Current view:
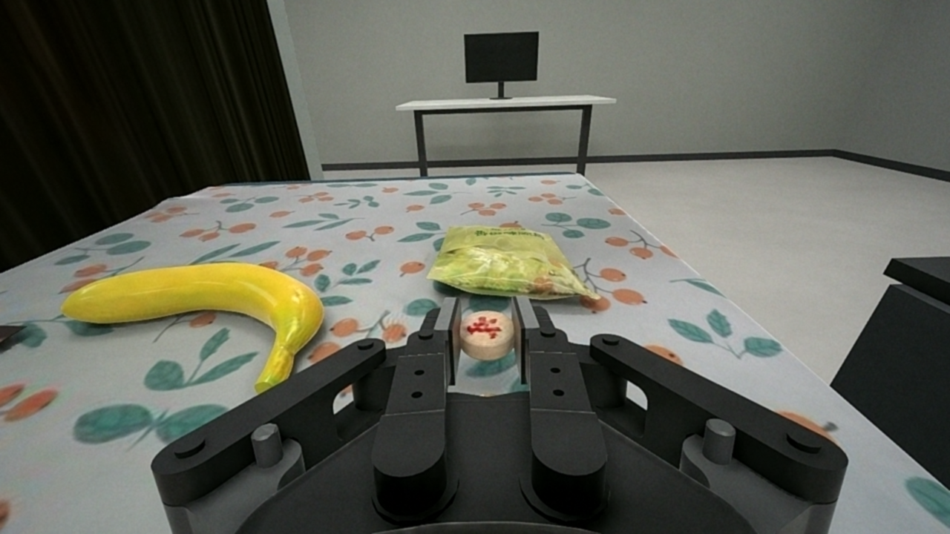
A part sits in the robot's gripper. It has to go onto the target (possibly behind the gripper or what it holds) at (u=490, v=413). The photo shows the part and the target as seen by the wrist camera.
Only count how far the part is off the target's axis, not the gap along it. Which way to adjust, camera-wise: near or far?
Near.

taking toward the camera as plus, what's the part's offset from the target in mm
-14.6 mm

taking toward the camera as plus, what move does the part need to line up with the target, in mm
+14.6 mm

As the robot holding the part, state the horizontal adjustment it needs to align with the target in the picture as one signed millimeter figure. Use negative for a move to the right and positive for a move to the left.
-0.8 mm

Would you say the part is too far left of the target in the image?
Yes

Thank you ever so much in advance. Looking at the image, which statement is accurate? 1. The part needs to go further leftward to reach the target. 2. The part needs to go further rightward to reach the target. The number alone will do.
2
